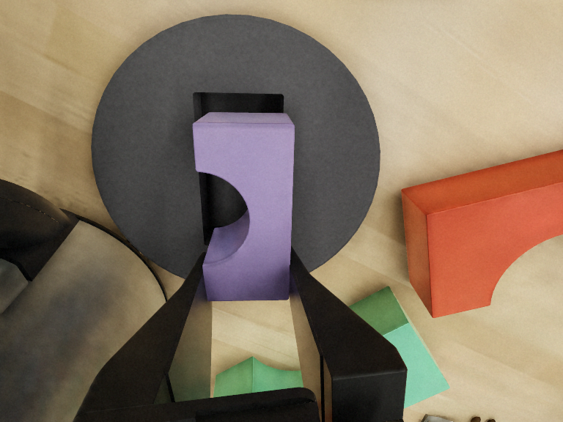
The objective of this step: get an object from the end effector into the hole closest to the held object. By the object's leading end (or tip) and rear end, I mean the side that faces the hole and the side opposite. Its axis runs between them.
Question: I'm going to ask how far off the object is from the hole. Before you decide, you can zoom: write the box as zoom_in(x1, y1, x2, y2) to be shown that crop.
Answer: zoom_in(80, 20, 350, 290)
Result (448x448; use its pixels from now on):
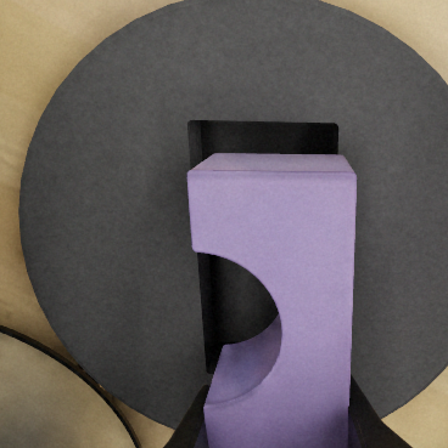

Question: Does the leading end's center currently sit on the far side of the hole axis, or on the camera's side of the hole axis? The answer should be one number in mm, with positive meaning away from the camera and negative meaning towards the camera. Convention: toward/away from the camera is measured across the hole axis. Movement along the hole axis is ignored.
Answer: 5

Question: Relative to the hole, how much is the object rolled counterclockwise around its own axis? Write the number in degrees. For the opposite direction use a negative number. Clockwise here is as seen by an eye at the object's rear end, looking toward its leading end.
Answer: 0

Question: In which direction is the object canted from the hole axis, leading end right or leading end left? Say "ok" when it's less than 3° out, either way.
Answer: ok

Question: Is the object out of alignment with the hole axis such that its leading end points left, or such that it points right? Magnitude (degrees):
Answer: Right, 1°

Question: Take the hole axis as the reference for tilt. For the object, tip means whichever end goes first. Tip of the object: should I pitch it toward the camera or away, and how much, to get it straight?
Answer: Toward, 4°

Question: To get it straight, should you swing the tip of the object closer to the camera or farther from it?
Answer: closer

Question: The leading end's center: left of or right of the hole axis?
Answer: Right

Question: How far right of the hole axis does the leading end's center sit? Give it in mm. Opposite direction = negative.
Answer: 5
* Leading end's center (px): (280, 284)
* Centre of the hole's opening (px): (266, 260)
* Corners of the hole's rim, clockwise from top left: (186, 119), (338, 123), (330, 373), (206, 374)
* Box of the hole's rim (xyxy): [186, 119, 338, 374]
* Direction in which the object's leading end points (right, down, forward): [-0.05, -0.36, 0.93]
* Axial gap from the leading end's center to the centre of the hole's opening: 6 mm
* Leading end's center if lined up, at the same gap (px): (265, 267)
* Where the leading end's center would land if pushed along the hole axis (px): (281, 276)
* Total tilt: 4°
